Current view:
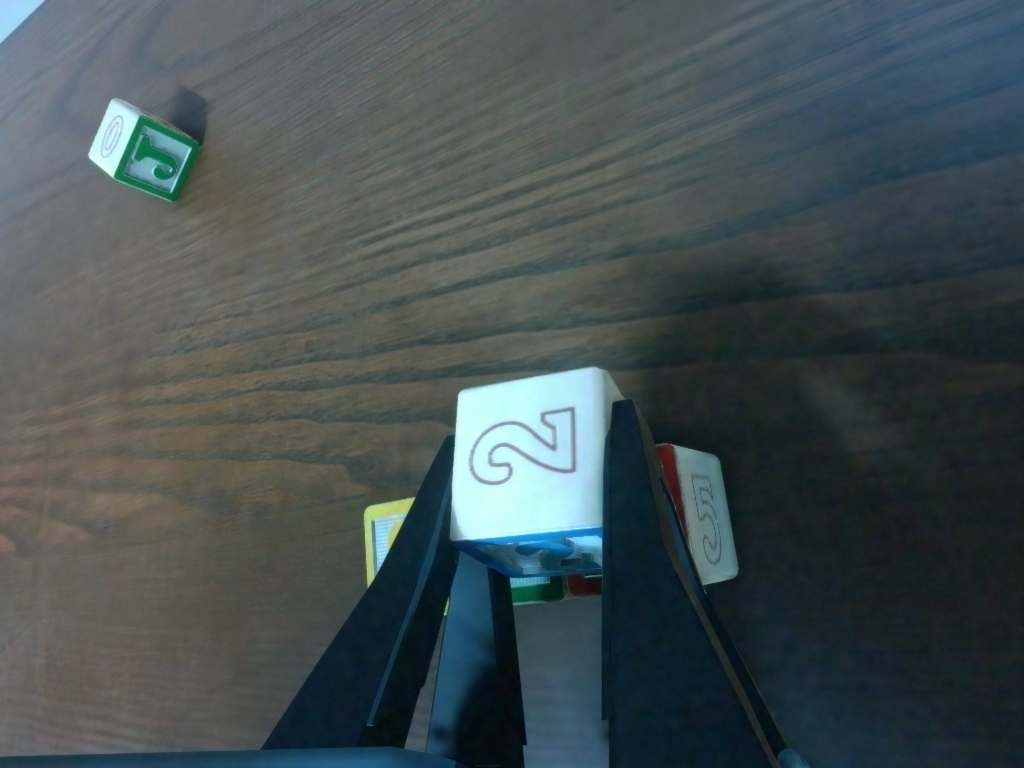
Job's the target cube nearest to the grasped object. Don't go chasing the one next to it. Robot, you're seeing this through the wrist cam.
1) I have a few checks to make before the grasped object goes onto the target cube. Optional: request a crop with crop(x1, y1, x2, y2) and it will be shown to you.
crop(430, 330, 800, 700)
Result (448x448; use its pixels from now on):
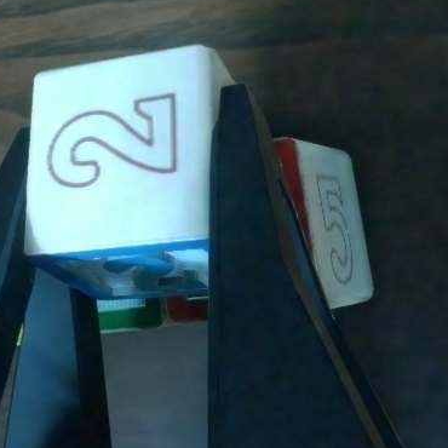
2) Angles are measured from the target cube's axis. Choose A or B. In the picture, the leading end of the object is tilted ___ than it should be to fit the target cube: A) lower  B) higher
A
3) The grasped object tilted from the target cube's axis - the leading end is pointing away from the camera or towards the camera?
away
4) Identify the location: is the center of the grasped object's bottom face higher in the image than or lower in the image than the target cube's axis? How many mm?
higher, 4 mm
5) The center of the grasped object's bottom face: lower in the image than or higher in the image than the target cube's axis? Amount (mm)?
higher, 4 mm
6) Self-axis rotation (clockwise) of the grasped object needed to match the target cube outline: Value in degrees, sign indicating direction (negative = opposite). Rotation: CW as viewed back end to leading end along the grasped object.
0
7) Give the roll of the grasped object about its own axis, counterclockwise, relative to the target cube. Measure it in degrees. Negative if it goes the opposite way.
0
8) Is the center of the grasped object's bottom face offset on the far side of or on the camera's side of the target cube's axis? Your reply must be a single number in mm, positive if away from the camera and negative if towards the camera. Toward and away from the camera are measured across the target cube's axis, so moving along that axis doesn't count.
5
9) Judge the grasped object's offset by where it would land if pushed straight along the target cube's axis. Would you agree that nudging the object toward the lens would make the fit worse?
No
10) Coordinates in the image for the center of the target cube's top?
(229, 231)
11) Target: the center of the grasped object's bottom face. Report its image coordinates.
(178, 209)
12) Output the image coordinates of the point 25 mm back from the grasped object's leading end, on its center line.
(126, 158)
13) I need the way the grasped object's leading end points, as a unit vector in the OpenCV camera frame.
[0.38, 0.44, 0.81]
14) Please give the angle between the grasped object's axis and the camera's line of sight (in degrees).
25°
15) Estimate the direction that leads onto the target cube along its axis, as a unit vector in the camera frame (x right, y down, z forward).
[0.55, 0.16, 0.82]
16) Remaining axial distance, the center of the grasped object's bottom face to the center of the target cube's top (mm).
10 mm
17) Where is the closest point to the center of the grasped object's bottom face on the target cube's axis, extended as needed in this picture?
(204, 231)
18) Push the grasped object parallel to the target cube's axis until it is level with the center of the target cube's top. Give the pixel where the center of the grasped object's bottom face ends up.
(204, 210)
